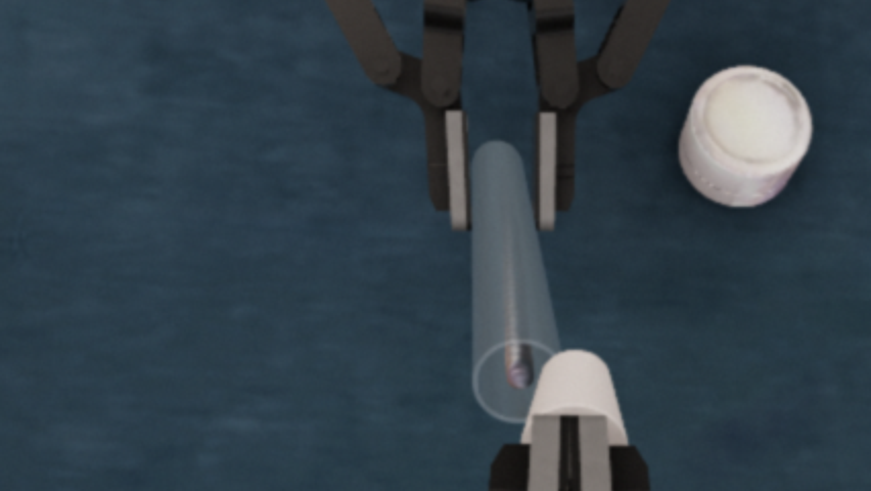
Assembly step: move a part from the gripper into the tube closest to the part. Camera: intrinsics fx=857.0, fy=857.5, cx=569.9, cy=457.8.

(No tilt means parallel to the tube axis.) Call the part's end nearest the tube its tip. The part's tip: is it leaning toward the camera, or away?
toward
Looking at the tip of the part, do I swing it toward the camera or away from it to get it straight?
Away
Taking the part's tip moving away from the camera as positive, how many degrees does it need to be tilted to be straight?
4°
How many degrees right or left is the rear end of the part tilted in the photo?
7° left.
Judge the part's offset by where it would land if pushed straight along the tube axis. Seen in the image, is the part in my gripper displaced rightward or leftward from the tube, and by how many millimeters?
Rightward, 12.2 mm
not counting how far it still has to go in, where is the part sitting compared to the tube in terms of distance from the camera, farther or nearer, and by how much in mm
nearer, 1.5 mm
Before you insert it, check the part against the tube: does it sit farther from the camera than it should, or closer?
Closer
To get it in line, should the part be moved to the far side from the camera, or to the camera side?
To the far side from the camera, 1.5 mm.
